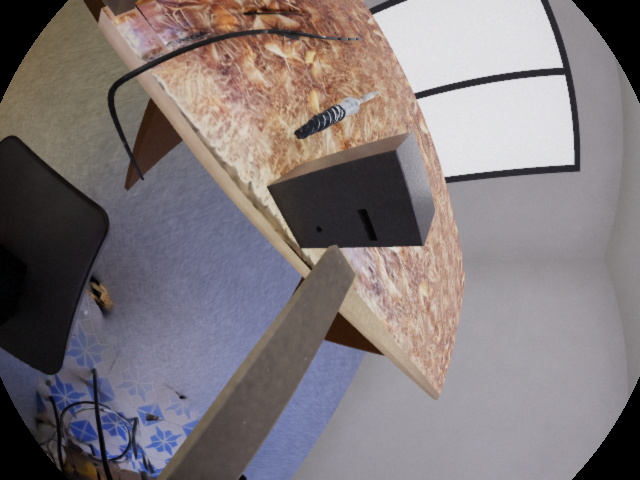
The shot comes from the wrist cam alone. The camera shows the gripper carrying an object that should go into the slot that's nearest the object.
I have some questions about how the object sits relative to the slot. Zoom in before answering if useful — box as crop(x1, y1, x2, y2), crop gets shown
crop(230, 160, 450, 380)
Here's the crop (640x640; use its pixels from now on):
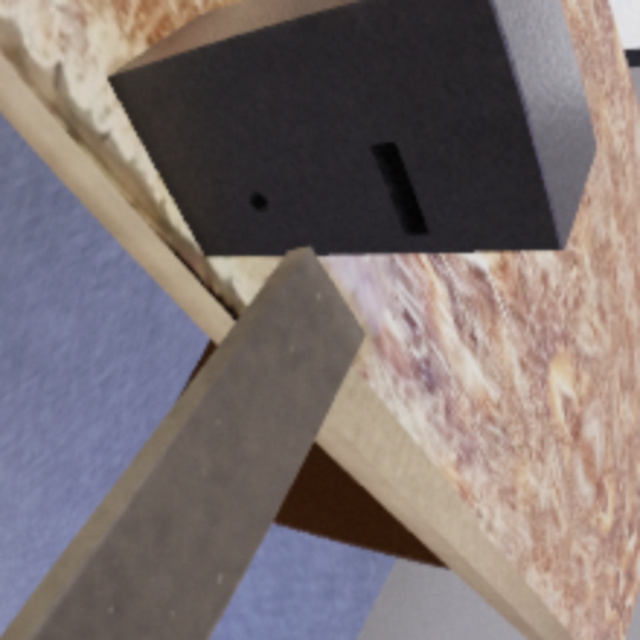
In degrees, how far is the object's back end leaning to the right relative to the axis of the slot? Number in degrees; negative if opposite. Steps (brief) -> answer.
Leading end at (328, 293)
50 mm back along its center line: (194, 514)
If it were straight, that would be at (169, 507)
The difference has a component of 24.1 px to the right
At about 6.84 px/mm, that's 24.1 / 6.84 = 3.5 mm
Its back end leans asin(3.5 / 50) = 4° that way, so its leading end points to the left
Answer: 4
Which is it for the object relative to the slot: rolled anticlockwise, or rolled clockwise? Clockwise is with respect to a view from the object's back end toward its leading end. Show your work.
Across its leading end, its midline runs from (298, 248) to (355, 335)
Matched to the slot, that would run from (305, 247) to (348, 336)
So it's rolled about 8° anticlockwise
Answer: anticlockwise
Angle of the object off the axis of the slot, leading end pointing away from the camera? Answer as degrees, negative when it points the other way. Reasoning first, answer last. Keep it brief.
If it were straight, the object would be seen about 52° from end-on
It's seen about 48° from end-on
Its back end leans 52 - 48 = 4° nearer to the camera, so its leading end points further from the camera
Answer: 4
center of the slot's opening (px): (400, 190)
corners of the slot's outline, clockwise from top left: (369, 145), (395, 142), (429, 234), (405, 235)
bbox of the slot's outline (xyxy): [369, 142, 429, 235]
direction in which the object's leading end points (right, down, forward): [0.44, -0.58, 0.68]
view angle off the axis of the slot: 42°
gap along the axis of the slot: 34.6 mm
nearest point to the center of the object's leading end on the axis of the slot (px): (328, 293)
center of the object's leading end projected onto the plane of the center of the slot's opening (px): (400, 190)
